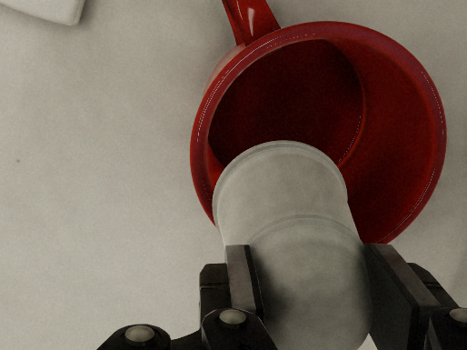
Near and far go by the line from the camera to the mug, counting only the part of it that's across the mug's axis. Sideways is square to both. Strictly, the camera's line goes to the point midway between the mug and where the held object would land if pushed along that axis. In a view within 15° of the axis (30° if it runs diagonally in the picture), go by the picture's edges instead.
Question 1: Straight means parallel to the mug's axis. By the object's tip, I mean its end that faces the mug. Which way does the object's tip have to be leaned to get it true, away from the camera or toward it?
Away
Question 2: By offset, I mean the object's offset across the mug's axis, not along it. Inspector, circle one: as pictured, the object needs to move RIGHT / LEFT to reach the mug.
Right
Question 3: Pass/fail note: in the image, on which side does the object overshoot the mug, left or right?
Left
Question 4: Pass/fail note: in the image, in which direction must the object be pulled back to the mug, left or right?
Right
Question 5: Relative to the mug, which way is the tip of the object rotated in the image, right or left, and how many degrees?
Right, 3 degrees
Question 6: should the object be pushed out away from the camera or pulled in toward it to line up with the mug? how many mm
pulled in toward the camera, 2.6 mm
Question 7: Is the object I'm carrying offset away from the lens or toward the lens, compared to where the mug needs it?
It's offset away from the lens.
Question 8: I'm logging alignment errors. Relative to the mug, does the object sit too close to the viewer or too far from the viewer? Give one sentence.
It sits too far from the viewer.
